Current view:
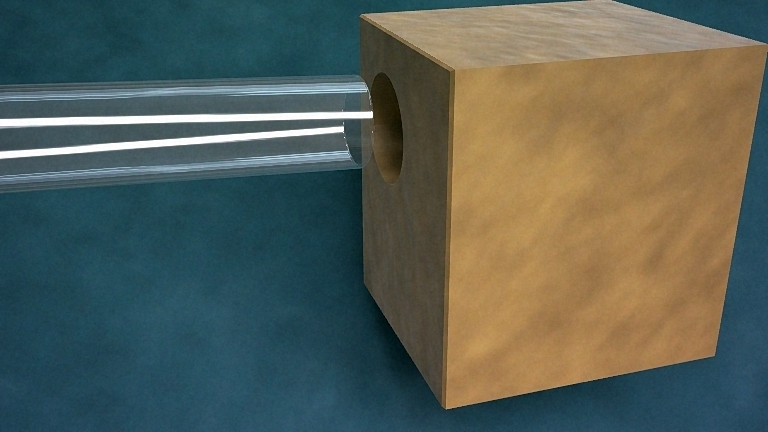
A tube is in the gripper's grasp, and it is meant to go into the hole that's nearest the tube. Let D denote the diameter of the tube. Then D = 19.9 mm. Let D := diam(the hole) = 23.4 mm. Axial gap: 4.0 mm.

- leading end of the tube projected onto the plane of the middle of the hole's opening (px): (376, 120)
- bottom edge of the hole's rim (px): (390, 184)
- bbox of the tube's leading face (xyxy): [343, 74, 374, 168]
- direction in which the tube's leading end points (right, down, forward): [0.93, -0.09, 0.35]
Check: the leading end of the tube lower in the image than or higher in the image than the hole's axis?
higher
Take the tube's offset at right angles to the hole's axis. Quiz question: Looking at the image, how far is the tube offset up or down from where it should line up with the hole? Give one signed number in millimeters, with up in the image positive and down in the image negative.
+2 mm
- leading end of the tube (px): (358, 121)
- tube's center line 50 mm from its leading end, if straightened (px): (114, 145)
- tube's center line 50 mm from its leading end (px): (113, 133)
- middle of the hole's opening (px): (385, 128)
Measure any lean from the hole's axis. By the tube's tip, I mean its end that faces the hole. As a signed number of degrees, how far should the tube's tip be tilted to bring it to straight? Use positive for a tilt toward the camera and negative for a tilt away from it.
+4.4°
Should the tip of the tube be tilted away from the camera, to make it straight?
No
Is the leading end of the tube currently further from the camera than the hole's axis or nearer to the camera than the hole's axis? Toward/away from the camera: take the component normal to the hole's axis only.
further
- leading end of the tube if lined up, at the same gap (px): (366, 130)
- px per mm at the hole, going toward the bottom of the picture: 4.8
